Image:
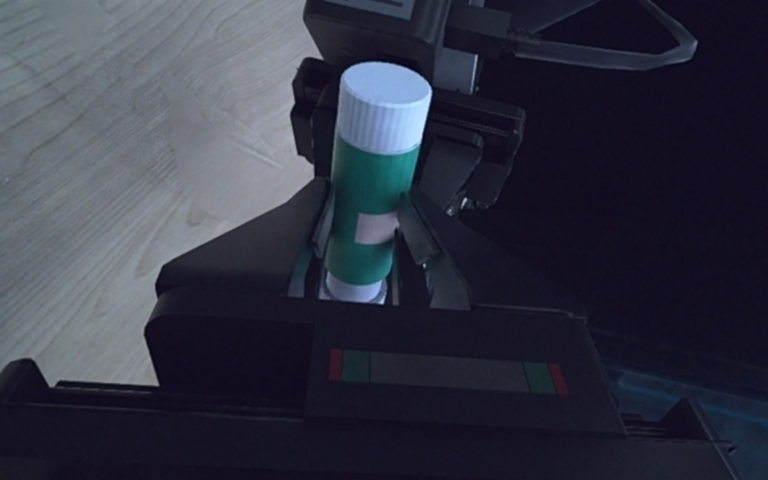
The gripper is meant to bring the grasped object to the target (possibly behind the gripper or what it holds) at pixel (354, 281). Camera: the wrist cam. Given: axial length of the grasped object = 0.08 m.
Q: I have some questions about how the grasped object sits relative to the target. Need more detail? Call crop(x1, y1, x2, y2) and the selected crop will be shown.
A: crop(260, 120, 480, 340)
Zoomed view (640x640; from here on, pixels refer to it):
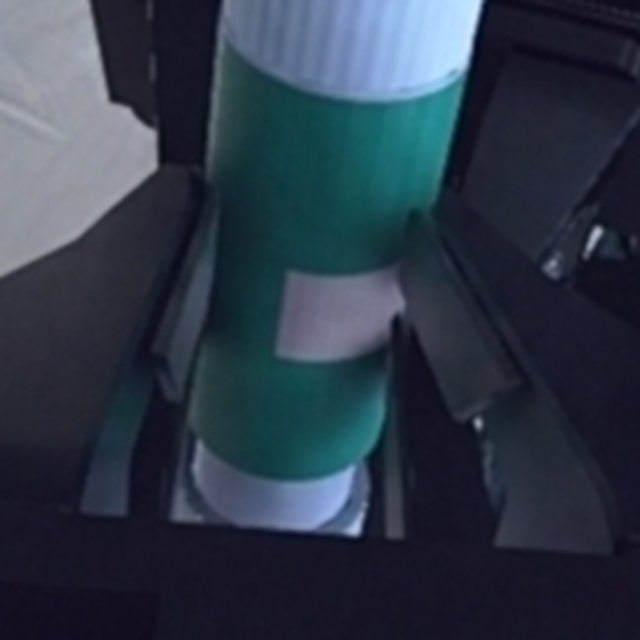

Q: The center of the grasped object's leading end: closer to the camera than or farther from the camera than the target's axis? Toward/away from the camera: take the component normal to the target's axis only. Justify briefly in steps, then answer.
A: Leading end at [273, 472], target at [275, 471]
Gap along the axis ≈ 1.8 mm
Pushed straight in, it lands at [272, 481]
Its miss has a component of 10.5 px closer to the camera
Scale that way ≈ 5.9 px/mm
Offset = 10.5 / 5.9 = 1.8 mm
Answer: closer

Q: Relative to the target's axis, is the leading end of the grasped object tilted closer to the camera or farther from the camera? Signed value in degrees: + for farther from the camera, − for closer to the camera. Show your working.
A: If it were straight, the grasped object would be seen about 41° from end-on
It's seen about 40° from end-on
Its rear end leans 41 - 40 = 1° closer to the camera, so its leading end points farther from the camera
Answer: 1

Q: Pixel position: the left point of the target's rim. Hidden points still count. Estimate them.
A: [193, 457]

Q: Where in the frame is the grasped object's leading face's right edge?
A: [350, 485]

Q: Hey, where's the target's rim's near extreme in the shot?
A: [264, 535]

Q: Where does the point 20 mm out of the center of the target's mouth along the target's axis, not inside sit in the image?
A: [293, 363]

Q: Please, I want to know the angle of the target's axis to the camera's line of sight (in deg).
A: 41°

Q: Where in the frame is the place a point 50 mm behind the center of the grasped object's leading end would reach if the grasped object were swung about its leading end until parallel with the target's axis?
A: [327, 159]
